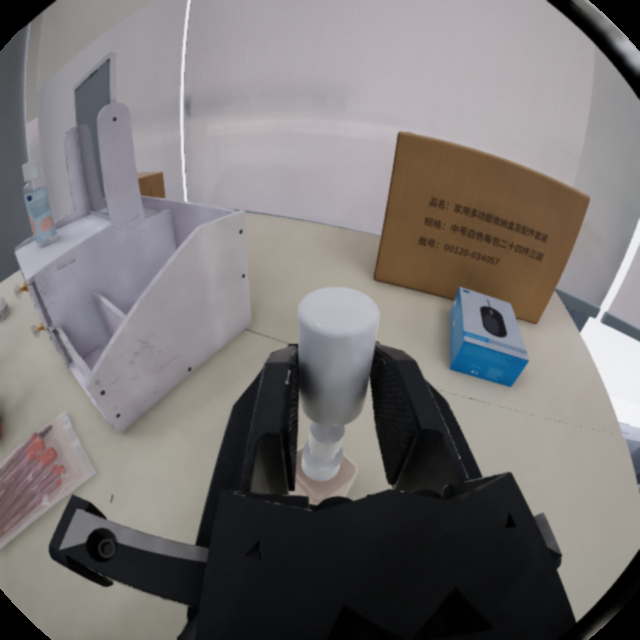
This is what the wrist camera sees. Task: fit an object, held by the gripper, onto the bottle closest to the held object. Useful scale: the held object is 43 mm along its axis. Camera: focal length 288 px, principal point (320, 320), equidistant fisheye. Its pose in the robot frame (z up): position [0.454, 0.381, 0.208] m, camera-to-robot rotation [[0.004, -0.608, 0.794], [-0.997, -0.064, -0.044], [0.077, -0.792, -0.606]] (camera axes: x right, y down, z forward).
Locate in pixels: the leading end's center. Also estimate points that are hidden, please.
(332, 400)
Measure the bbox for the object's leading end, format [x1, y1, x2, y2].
[300, 377, 364, 427]
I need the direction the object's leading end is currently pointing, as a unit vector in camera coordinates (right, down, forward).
[-0.02, 0.80, 0.59]
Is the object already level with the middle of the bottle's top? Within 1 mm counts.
no
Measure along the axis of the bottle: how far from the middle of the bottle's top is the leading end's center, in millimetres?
16 mm
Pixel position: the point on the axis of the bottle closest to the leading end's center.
(332, 405)
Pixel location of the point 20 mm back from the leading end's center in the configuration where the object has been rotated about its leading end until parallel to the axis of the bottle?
(338, 363)
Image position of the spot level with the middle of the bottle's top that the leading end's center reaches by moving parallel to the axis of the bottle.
(327, 423)
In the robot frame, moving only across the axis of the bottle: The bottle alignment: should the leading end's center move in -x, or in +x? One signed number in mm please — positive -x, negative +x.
2
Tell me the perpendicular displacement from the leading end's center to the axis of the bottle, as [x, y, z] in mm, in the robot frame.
[-2.1, 0.1, 0.0]
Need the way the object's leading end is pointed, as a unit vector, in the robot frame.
[-0.02, -0.06, -1.00]
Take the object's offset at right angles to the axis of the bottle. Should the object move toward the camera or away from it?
toward
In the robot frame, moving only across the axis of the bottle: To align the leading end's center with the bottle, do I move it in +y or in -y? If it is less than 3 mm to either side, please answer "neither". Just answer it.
neither
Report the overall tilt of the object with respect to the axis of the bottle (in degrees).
4
